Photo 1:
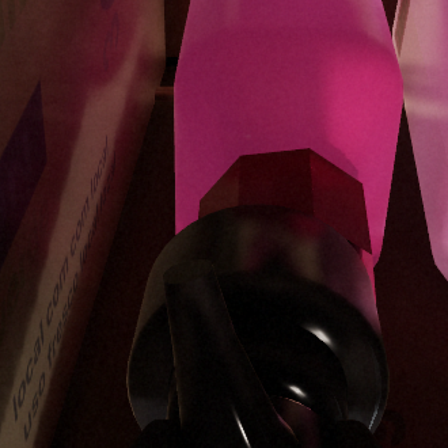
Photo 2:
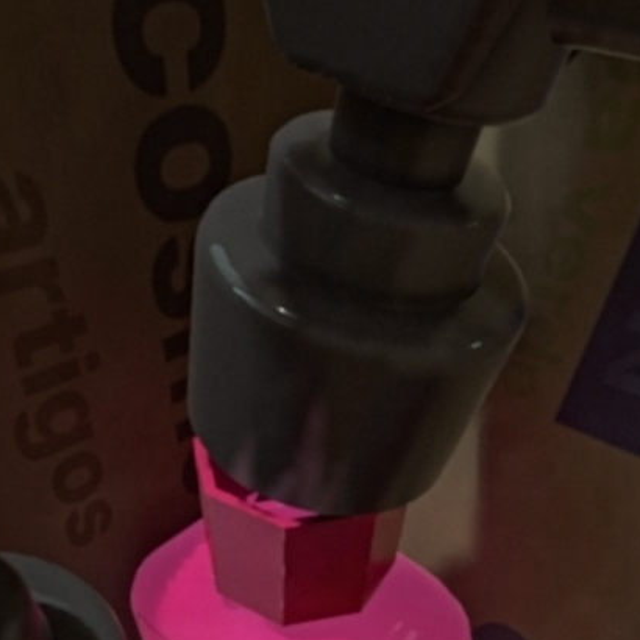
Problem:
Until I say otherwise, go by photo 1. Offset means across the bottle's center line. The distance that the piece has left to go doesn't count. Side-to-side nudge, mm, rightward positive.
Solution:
4.2 mm

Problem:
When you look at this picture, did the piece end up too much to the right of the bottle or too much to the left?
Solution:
left

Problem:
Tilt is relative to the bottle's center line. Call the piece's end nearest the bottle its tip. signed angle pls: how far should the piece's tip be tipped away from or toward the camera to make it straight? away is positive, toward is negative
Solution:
-12.1°

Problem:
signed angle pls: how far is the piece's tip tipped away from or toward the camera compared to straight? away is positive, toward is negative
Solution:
+12.1°

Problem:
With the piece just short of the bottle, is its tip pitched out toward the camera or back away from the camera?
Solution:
Back away from the camera
